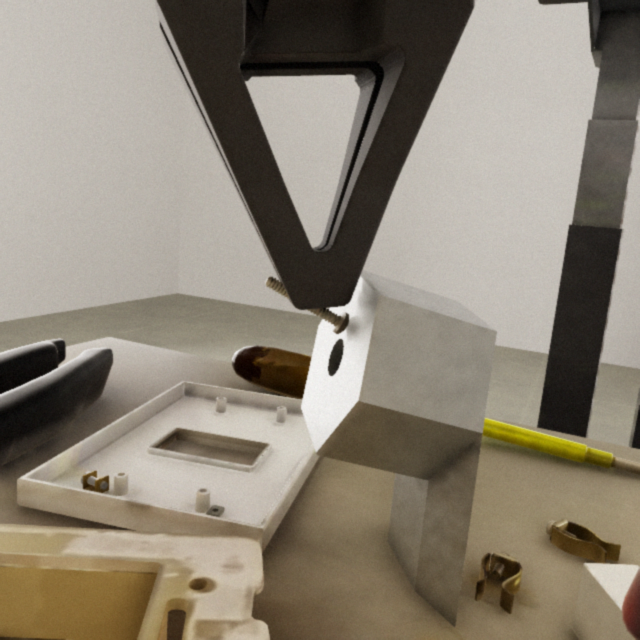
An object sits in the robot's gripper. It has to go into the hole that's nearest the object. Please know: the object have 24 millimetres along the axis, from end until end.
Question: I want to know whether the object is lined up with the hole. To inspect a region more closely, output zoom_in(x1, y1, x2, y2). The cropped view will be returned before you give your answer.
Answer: zoom_in(250, 240, 420, 410)
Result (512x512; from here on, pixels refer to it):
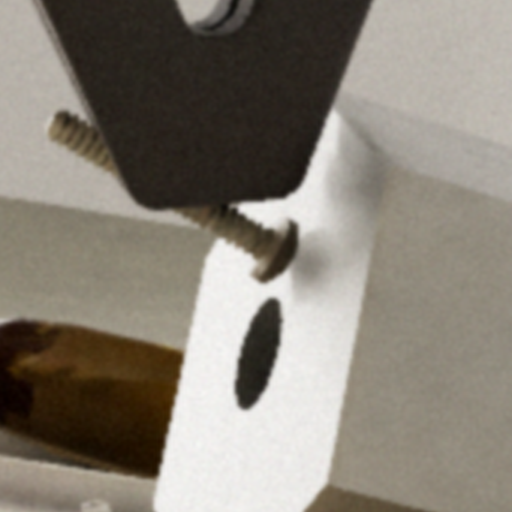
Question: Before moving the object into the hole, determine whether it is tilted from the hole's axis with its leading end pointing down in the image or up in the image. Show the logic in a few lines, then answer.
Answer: Leading end at (286, 257)
20 mm back along its center line: (93, 145)
If it were straight, that would be at (72, 194)
The difference has a component of 52.7 px up in the image
At about 11.71 px/mm, that's 52.7 / 11.71 = 4.5 mm
Its rear end leans asin(4.5 / 20) = 13° that way, so its leading end points down in the image
Answer: Down
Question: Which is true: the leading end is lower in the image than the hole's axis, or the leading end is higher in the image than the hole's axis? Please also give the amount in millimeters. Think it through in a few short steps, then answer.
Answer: Leading end at (286, 257), hole at (258, 354)
Gap along the axis ≈ 1.0 mm
Pushed straight in, it lands at (295, 260)
Its miss has a component of 100.3 px up in the image
Scale that way ≈ 11.22 px/mm
Offset = 100.3 / 11.22 = 8.9 mm
Answer: Higher, 8.9 mm
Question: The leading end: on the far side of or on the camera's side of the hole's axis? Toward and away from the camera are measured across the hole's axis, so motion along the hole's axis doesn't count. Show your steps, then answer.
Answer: Leading end at (286, 257), hole at (258, 354)
Gap along the axis ≈ 1.0 mm
Pushed straight in, it lands at (295, 260)
Its miss has a component of 10.7 px towards the camera
Scale that way ≈ 3.57 px/mm
Offset = 10.7 / 3.57 = 3.0 mm
Answer: Camera's side
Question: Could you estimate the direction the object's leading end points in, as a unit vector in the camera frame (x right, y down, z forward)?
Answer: [0.83, 0.48, 0.27]
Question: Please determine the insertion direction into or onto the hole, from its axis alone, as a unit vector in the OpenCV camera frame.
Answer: [0.92, 0.27, 0.28]
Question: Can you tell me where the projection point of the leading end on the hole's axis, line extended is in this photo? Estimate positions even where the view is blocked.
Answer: (248, 351)
